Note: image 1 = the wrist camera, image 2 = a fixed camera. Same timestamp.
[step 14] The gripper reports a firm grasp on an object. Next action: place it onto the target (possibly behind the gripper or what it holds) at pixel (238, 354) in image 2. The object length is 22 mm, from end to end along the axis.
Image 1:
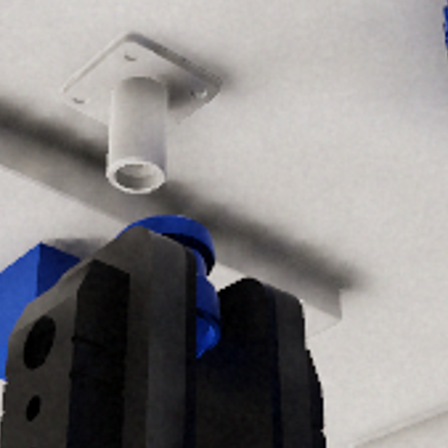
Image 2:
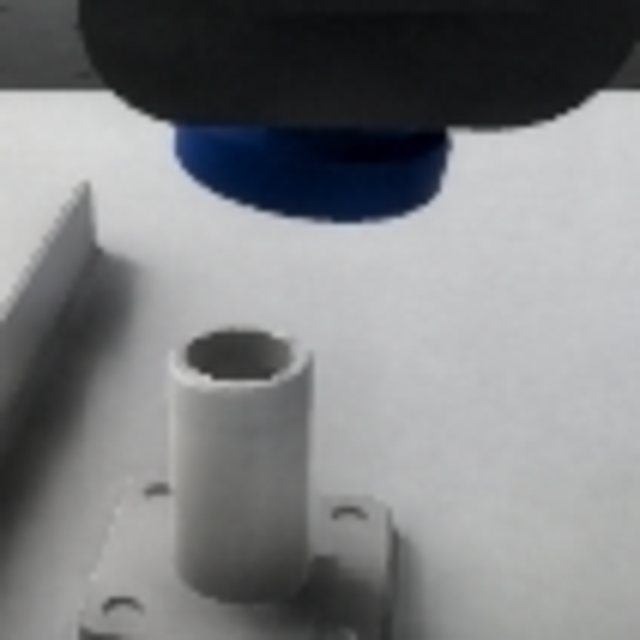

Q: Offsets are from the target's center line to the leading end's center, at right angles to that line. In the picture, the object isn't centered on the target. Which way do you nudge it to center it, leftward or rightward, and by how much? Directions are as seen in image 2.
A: Leftward, 3 mm
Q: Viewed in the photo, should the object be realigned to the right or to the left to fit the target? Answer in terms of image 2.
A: Left
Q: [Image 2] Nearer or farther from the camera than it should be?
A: nearer
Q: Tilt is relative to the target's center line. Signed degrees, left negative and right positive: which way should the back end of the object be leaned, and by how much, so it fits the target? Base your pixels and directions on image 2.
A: -9°
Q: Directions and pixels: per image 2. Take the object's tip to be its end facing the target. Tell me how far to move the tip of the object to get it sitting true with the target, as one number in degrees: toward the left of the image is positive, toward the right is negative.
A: -9°
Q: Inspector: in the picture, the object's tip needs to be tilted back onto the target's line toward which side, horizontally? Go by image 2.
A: Right
